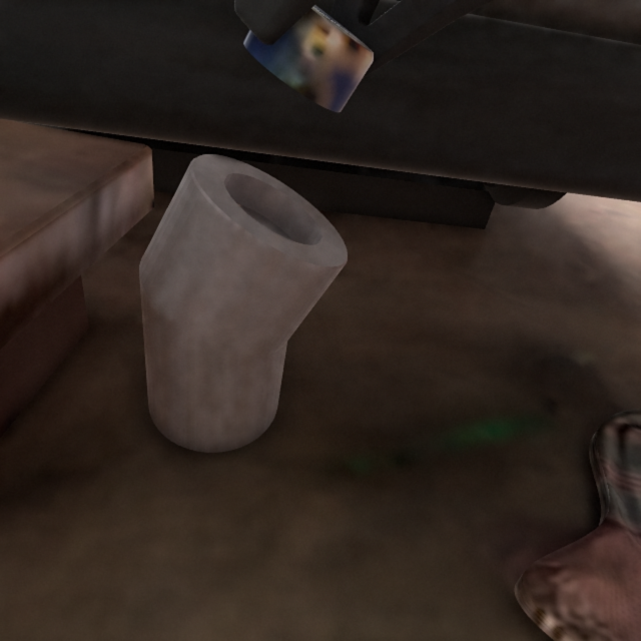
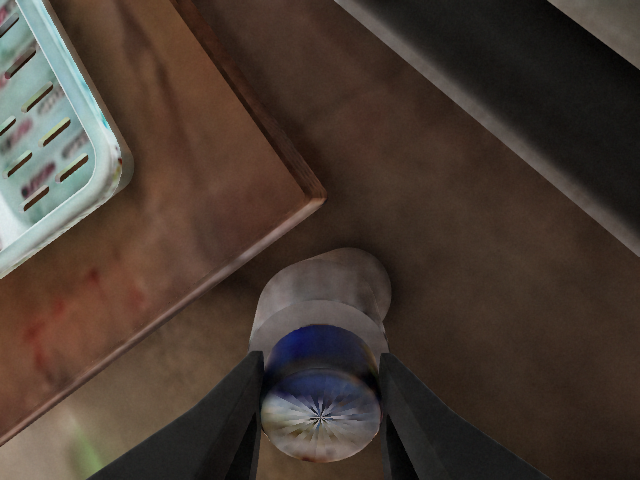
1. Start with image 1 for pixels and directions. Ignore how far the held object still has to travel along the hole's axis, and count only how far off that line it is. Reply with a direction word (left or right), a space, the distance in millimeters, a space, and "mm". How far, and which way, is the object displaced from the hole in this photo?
left 13 mm
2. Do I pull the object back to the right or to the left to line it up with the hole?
right
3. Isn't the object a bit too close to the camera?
No
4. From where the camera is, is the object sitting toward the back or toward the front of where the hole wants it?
back
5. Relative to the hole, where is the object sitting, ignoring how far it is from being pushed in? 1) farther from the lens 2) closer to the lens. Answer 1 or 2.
1
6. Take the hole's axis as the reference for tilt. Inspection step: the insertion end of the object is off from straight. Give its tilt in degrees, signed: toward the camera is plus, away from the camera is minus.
-2°
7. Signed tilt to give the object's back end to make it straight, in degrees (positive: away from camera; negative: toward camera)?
+2°
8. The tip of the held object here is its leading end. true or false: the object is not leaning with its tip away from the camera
false
